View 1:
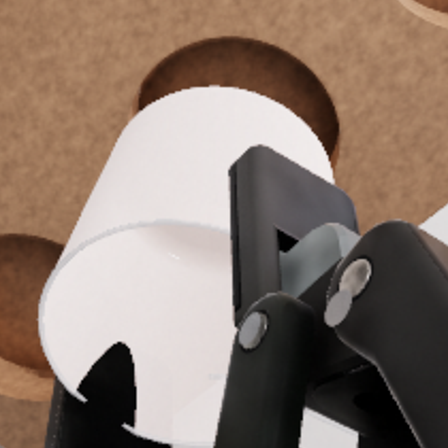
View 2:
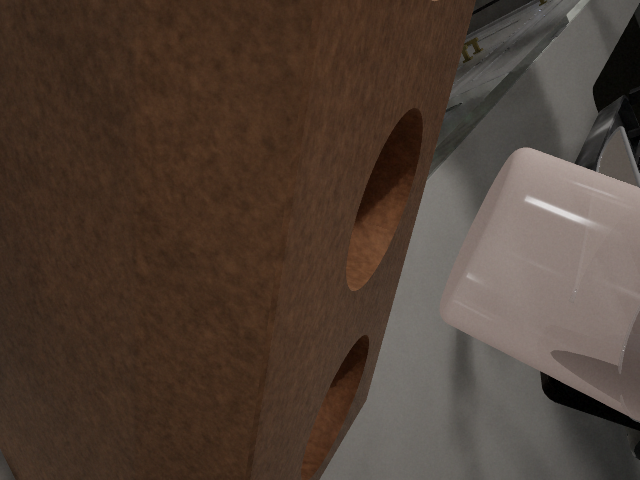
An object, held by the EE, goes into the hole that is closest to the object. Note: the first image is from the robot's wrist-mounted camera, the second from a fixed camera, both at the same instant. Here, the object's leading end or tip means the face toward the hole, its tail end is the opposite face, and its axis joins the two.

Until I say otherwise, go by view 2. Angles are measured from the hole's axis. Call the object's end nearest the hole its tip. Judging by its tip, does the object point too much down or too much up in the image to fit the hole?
up
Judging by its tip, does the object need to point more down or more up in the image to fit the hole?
down
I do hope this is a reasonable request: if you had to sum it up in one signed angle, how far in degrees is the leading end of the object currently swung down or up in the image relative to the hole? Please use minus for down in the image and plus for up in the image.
+5°
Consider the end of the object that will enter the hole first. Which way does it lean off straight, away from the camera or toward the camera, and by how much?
Toward the camera, 8°
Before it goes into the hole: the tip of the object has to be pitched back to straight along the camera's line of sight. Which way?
Away from the lens
